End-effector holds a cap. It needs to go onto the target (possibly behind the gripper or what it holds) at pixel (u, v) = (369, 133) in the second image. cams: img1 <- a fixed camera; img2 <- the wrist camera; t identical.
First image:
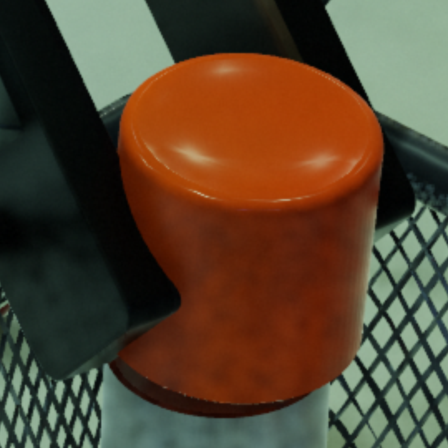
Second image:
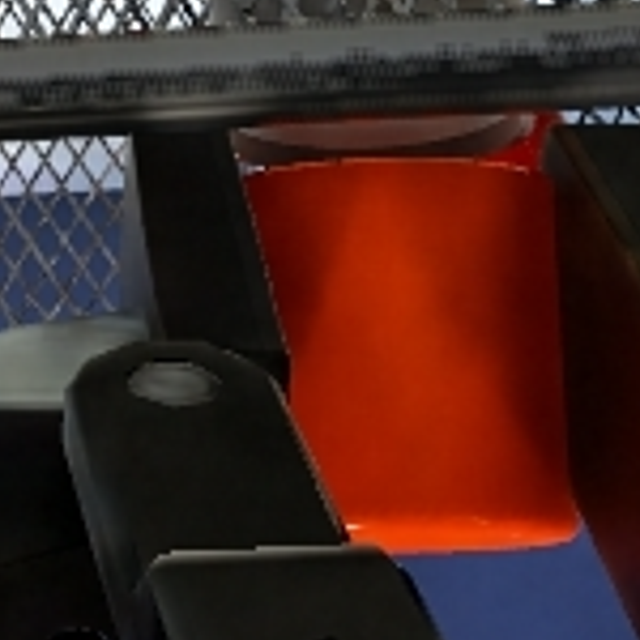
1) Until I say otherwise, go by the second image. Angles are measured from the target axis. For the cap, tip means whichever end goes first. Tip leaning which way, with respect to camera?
Toward the camera.

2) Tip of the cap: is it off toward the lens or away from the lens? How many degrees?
Toward the lens, 4.0°

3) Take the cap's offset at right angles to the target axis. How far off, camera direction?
1.7 mm too far from the camera.
